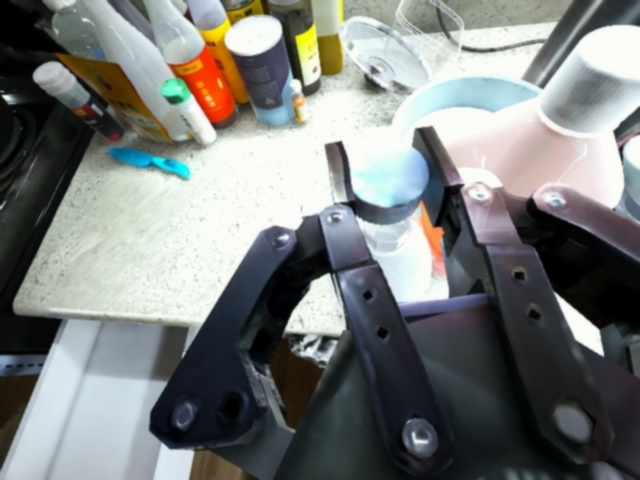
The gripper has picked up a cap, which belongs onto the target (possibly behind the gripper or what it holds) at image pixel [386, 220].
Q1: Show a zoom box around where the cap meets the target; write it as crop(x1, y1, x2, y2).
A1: crop(280, 140, 430, 290)
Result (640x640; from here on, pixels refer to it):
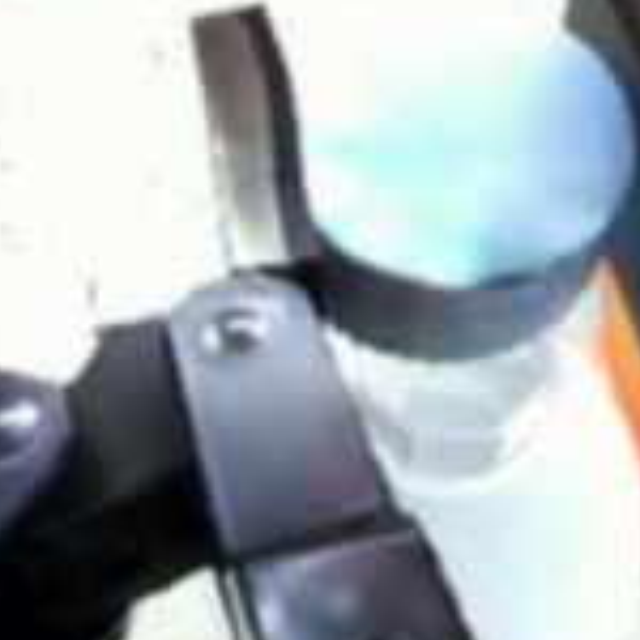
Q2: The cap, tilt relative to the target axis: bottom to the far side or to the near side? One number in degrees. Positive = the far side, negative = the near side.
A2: -1
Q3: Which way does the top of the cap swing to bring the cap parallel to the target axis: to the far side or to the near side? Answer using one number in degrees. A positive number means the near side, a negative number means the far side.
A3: 1
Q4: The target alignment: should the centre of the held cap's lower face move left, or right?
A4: right
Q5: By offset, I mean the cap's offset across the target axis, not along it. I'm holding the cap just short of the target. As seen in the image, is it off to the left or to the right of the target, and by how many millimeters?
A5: To the left, 5 mm
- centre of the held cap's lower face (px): (436, 221)
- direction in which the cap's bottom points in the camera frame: [0.11, 0.39, 0.91]
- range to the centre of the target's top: 14.6 cm
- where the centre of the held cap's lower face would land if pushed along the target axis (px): (415, 345)
